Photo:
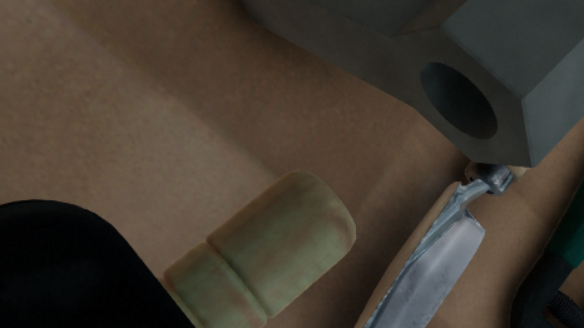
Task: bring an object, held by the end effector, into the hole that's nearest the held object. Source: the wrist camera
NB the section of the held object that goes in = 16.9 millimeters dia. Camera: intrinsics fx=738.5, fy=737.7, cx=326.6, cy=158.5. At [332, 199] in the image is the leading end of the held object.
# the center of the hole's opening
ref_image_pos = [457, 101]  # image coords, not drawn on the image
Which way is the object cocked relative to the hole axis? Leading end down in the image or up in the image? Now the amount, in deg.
3.9° down
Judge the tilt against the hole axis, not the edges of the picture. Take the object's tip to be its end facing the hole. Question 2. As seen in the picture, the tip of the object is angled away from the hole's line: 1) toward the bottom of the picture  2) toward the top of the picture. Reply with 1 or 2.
1
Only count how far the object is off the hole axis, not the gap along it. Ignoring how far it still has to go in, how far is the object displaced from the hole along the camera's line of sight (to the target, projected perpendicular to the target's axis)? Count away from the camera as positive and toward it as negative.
-3.3 mm
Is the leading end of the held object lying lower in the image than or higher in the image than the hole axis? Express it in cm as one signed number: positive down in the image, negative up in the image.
-0.28
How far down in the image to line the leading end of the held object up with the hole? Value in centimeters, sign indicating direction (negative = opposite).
0.28
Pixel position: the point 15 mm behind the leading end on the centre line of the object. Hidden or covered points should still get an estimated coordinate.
[263, 256]
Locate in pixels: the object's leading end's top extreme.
[303, 165]
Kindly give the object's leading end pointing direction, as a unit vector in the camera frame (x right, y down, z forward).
[0.75, -0.61, 0.27]
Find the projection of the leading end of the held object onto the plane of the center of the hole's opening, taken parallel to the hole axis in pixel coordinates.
[452, 84]
